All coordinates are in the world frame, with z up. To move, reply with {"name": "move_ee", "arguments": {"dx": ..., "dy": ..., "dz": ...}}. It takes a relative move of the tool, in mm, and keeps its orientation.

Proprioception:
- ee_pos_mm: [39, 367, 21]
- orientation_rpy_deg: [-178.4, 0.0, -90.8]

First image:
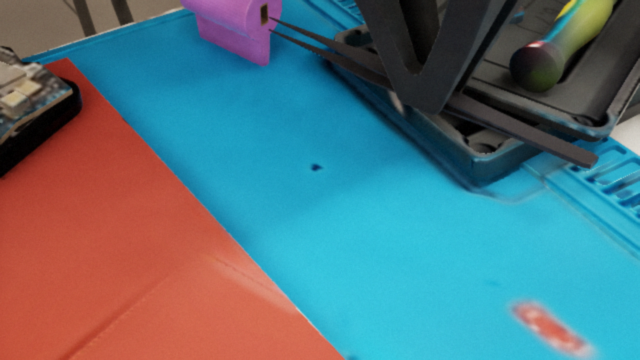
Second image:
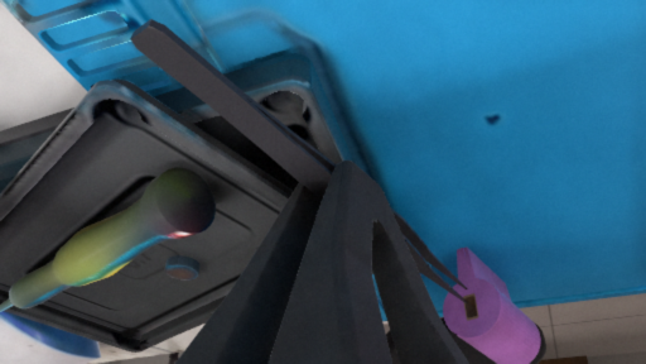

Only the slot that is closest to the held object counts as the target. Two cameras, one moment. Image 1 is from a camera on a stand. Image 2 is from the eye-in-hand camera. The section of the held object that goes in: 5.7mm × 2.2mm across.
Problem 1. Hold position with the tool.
{"name": "move_ee", "arguments": {"dx": 0, "dy": 0, "dz": 0}}
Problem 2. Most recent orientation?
[-178.4, 0.0, -90.8]
